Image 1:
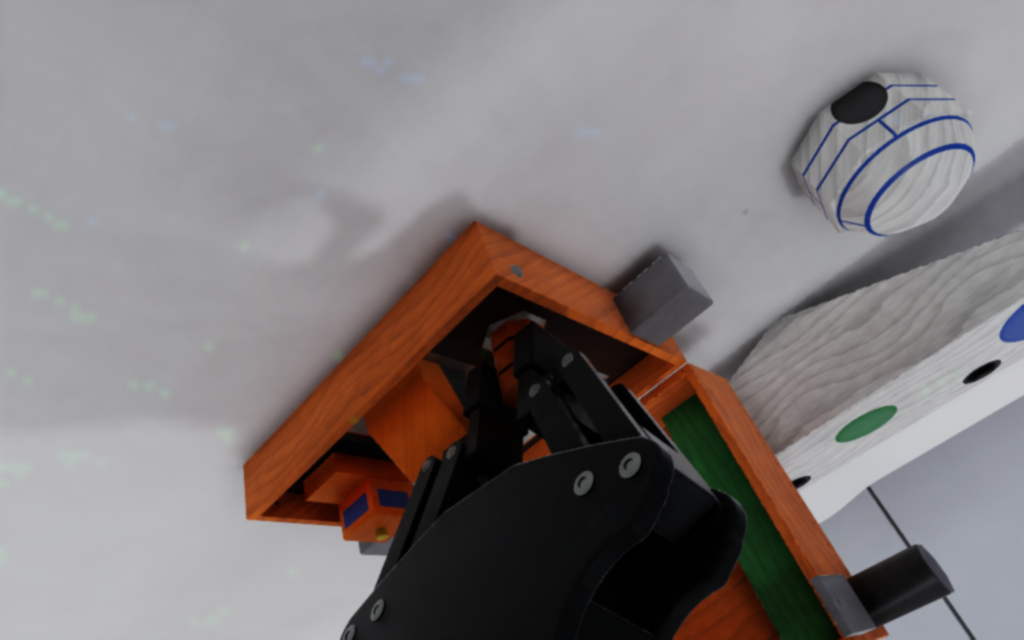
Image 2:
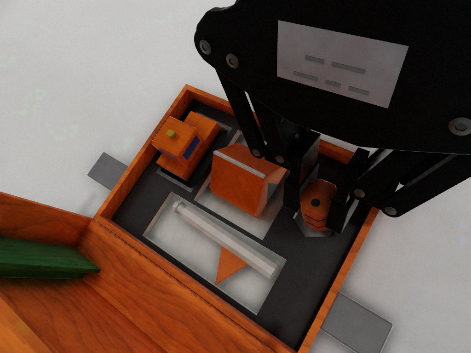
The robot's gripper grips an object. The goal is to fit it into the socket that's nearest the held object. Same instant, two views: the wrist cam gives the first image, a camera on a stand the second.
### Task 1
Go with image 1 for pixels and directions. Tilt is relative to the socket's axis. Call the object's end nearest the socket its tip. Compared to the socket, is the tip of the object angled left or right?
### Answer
Right.
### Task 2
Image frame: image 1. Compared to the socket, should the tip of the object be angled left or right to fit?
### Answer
Left.
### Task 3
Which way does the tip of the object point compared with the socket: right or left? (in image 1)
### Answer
Right
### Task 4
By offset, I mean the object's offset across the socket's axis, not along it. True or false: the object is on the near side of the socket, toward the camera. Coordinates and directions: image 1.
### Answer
True
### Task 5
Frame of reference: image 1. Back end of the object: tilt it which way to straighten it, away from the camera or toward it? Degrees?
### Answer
Away from the camera, 3°
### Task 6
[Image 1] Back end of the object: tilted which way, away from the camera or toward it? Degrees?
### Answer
Toward the camera, 3°
